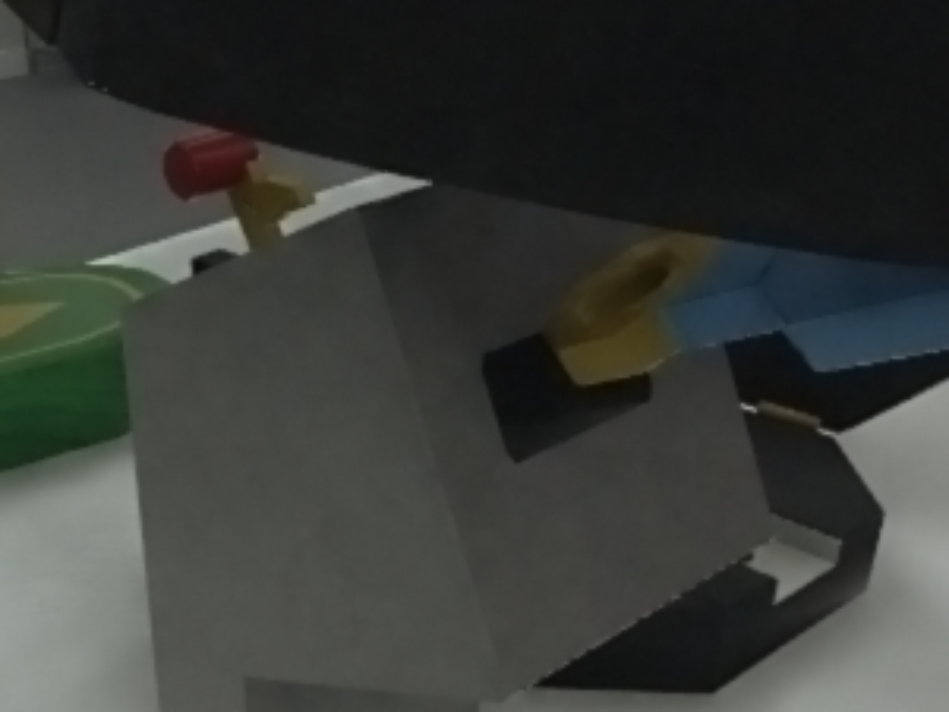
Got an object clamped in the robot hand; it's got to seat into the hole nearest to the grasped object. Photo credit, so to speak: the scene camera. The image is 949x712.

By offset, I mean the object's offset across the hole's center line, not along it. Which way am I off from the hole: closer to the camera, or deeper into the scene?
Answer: Closer to the camera.

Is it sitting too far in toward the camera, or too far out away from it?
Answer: Too far in toward the camera

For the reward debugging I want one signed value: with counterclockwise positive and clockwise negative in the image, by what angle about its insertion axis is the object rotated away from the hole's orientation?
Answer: 23°

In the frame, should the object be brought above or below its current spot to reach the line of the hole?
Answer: Below
